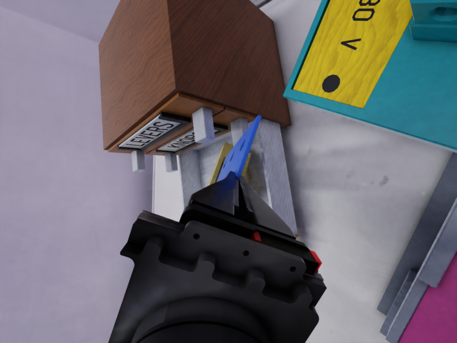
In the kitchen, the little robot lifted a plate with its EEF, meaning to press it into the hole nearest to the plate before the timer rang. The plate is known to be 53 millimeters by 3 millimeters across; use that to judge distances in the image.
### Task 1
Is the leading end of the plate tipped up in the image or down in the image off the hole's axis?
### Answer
Up
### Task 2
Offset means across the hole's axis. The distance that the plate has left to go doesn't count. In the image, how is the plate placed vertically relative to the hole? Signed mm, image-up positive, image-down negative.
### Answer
-3 mm
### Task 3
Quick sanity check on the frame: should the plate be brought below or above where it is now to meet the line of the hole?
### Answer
Above
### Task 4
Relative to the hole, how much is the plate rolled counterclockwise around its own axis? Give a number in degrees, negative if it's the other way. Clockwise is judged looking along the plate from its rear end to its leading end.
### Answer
0.1
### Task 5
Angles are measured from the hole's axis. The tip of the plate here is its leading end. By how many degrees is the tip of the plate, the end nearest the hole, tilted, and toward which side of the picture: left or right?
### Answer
5.4° to the right
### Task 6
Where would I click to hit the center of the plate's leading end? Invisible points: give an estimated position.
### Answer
(220, 174)
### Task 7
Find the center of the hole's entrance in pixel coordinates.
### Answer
(221, 174)
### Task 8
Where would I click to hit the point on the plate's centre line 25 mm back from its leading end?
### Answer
(223, 171)
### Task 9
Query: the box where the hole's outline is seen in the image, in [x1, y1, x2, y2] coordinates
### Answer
[211, 156, 229, 194]
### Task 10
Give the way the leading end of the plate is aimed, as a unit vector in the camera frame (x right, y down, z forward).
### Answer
[-0.19, 0.16, 0.97]
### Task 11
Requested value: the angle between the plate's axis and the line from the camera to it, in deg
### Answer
12.5
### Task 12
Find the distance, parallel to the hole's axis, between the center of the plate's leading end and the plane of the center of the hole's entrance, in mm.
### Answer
Unclear at this size: roughly 0 to 27 mm. A closer look would settle it.
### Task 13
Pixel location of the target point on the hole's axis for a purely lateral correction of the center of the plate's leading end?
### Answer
(222, 172)
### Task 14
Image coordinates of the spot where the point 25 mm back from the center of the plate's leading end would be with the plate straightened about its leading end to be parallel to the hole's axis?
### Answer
(225, 167)
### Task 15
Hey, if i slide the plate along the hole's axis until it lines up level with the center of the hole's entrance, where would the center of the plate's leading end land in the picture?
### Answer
(219, 176)
